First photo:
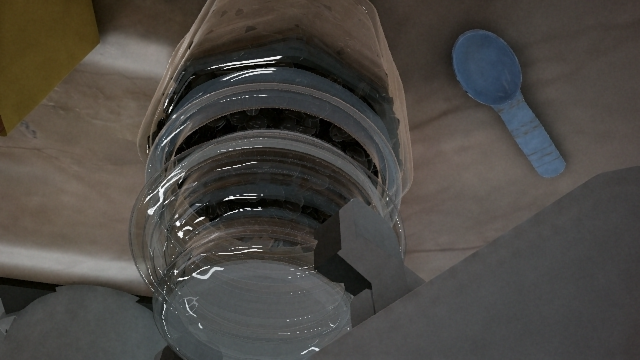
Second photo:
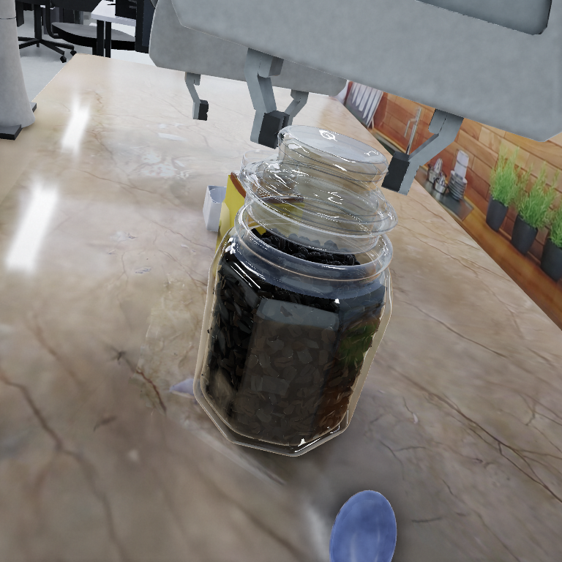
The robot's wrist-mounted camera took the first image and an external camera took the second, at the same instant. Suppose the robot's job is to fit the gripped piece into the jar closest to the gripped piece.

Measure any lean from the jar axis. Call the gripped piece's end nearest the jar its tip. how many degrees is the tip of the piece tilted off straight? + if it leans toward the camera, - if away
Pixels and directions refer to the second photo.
+3°
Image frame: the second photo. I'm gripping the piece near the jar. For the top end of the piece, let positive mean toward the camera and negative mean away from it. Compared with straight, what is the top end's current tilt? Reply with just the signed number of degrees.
-3
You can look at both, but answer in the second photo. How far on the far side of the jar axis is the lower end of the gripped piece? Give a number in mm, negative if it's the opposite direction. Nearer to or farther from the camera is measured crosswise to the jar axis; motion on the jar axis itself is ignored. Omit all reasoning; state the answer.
-2
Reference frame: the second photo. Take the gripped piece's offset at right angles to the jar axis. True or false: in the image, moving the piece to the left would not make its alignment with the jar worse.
False
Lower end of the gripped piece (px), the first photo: [273, 223]
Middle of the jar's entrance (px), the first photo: [274, 207]
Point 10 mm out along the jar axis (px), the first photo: [273, 225]
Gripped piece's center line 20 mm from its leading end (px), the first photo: [268, 261]
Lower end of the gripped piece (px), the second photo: [310, 221]
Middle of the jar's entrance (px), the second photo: [315, 227]
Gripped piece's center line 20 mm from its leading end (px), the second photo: [321, 189]
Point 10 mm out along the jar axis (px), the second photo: [319, 212]
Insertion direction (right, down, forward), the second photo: [-0.20, 0.84, 0.51]
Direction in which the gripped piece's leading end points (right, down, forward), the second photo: [-0.26, 0.84, 0.47]
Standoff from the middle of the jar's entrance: 4 mm
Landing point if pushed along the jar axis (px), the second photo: [309, 227]
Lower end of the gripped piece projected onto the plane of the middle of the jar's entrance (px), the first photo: [274, 215]
